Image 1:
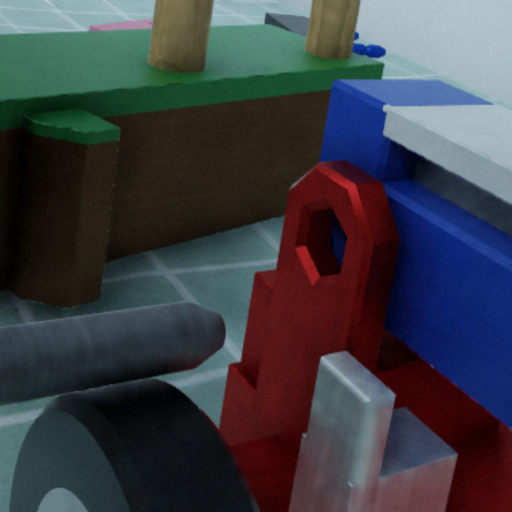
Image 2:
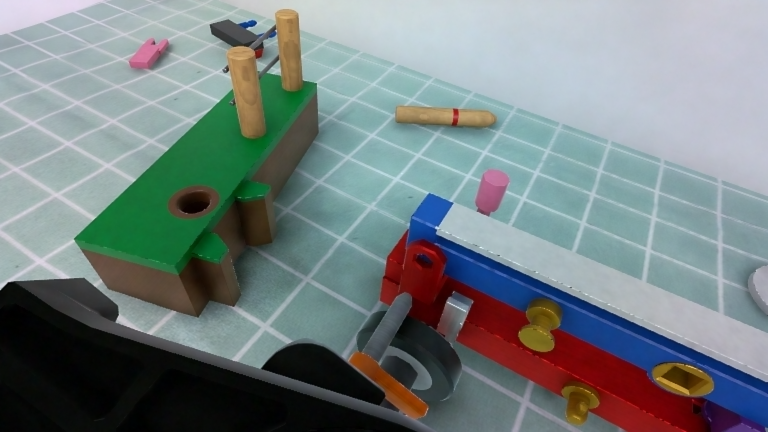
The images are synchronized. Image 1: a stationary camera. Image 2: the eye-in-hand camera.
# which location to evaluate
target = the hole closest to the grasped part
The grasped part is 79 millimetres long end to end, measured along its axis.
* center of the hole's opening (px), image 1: [319, 242]
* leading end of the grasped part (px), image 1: [218, 330]
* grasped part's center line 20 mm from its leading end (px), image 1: [56, 356]
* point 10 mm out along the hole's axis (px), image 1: [252, 250]
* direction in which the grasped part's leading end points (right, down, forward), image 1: [0.78, 0.01, 0.62]
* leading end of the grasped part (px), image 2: [407, 295]
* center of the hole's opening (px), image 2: [423, 262]
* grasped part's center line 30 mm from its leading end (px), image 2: [375, 348]
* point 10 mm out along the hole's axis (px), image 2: [413, 277]
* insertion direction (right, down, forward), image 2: [0.48, -0.60, 0.64]
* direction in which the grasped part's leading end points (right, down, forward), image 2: [0.47, -0.59, 0.66]
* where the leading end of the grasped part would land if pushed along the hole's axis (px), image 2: [419, 275]
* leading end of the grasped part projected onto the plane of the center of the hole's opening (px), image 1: [307, 314]

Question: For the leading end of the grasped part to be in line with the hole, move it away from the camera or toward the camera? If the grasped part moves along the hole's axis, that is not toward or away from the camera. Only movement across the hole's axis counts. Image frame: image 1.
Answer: toward

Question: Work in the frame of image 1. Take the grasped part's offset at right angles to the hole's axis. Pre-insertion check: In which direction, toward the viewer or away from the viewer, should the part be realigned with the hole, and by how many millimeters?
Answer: Toward the viewer, 5.1 mm

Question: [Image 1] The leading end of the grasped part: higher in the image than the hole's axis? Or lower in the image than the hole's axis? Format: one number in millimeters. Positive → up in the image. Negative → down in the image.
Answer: -8.8

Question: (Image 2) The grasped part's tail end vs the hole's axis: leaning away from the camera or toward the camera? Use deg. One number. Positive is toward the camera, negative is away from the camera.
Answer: +1.2

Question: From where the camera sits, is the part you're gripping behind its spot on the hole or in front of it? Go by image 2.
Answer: Behind
